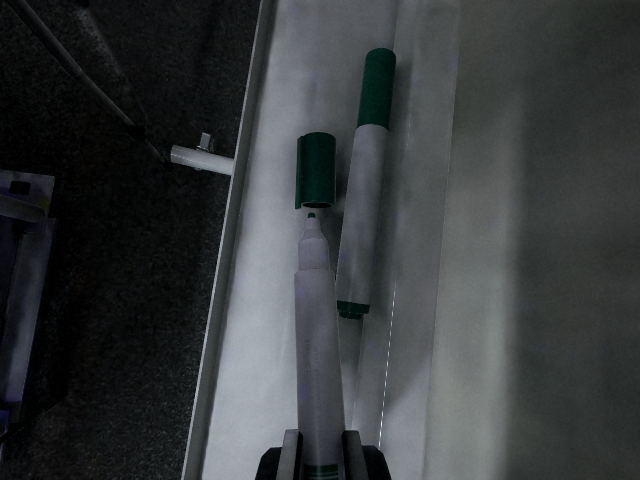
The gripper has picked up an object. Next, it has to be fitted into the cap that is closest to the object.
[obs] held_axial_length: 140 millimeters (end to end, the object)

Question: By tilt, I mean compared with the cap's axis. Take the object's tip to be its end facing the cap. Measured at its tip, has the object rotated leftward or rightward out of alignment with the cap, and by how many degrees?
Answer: Leftward, 4°

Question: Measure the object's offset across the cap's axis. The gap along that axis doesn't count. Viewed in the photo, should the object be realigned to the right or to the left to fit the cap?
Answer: Right

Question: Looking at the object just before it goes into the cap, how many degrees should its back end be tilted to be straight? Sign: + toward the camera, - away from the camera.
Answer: -19°
